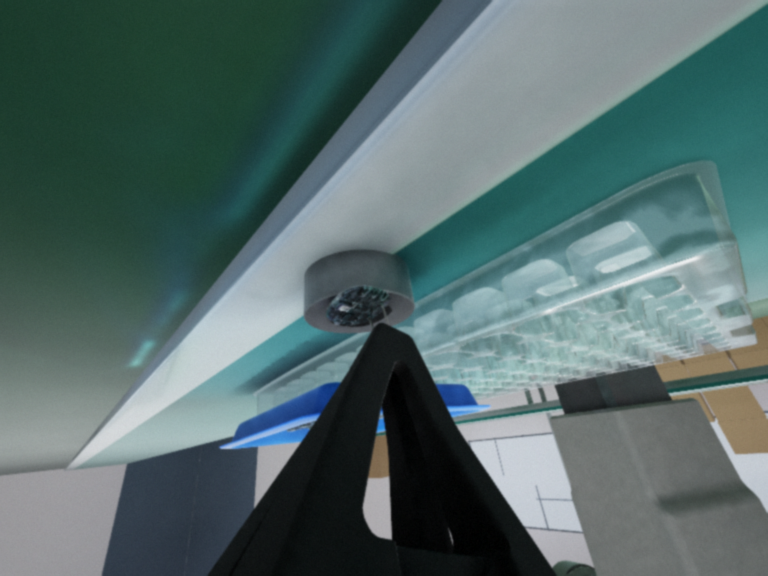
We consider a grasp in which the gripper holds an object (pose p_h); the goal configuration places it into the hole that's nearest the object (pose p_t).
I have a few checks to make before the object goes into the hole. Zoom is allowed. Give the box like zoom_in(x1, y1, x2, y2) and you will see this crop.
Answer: zoom_in(310, 250, 450, 390)
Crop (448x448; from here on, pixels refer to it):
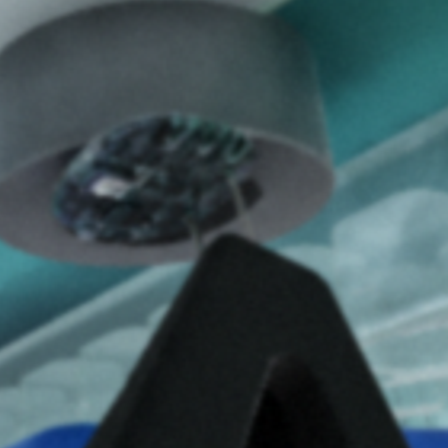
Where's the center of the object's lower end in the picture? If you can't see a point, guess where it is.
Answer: [152, 176]
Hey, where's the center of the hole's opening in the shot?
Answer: [161, 209]
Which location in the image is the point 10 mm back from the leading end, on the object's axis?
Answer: [166, 253]
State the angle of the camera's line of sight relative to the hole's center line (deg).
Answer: 68.2
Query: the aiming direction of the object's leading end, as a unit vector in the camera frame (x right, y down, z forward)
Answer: [-0.20, -0.80, 0.56]
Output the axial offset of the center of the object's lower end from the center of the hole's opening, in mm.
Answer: 2.0
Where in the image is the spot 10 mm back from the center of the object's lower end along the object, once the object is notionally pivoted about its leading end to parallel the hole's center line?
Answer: [159, 259]
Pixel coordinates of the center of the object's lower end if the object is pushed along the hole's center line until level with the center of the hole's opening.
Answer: [151, 160]
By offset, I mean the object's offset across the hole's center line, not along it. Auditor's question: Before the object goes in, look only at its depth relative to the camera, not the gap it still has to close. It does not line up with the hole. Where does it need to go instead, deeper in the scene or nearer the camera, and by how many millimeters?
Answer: Deeper in the scene, 15.3 mm
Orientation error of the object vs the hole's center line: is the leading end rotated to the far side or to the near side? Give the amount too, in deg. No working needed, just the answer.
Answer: 8.3° to the far side
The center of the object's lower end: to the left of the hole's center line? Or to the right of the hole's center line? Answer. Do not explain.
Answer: left
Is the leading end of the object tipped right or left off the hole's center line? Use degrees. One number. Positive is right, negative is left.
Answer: -4.9
